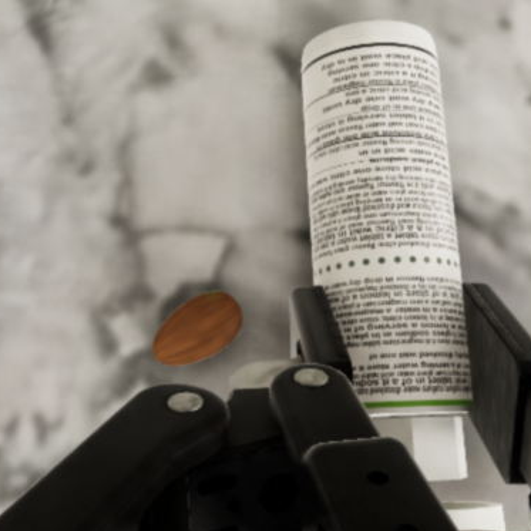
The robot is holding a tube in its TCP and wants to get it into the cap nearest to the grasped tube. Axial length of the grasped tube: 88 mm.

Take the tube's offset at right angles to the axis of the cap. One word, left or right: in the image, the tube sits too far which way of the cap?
left
